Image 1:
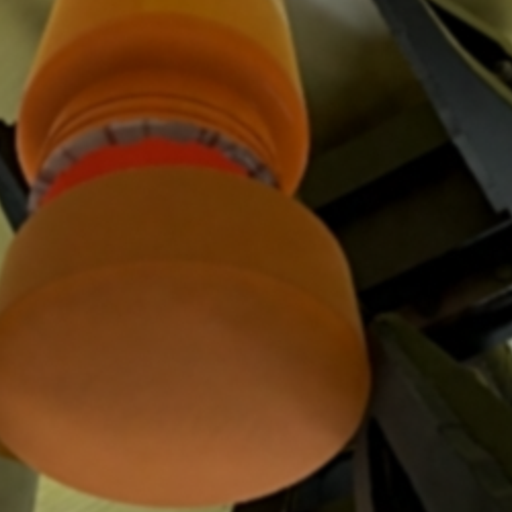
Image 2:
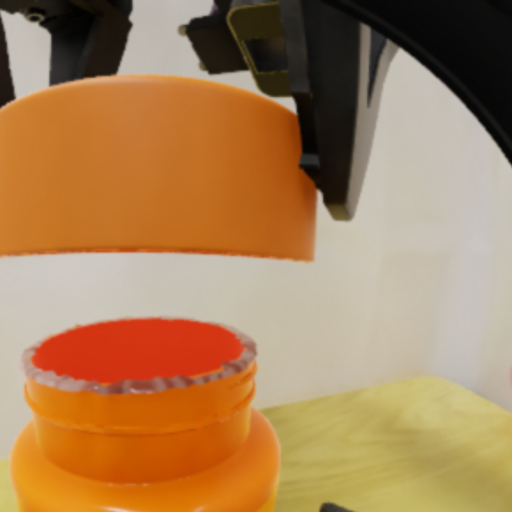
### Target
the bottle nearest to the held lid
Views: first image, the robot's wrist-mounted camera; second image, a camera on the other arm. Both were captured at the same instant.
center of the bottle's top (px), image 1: [157, 227]
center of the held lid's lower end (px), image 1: [174, 310]
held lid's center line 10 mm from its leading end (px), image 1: [173, 363]
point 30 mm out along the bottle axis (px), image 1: [147, 388]
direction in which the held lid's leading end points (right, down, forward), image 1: [0.02, -0.49, 0.87]
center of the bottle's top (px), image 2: [139, 341]
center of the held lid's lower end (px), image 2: [144, 252]
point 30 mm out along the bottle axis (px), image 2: [130, 161]
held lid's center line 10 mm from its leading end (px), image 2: [145, 188]
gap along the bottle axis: 15.3 mm
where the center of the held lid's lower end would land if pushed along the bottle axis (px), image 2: [148, 346]
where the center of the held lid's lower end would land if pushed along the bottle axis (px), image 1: [177, 235]
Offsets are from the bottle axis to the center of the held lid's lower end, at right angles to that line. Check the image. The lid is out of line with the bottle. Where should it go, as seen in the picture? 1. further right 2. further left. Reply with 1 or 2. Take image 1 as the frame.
2
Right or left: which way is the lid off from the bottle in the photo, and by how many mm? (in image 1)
Right, 3.1 mm
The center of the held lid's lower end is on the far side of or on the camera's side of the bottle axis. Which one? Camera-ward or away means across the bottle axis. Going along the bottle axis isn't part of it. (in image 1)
far side
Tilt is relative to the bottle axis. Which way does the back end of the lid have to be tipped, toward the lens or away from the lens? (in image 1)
Away from the lens
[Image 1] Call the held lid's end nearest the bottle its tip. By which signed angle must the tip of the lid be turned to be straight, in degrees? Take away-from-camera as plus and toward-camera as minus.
-5.3°
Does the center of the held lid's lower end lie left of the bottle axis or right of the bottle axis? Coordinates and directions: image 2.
right
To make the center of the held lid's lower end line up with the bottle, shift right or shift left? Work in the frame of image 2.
left
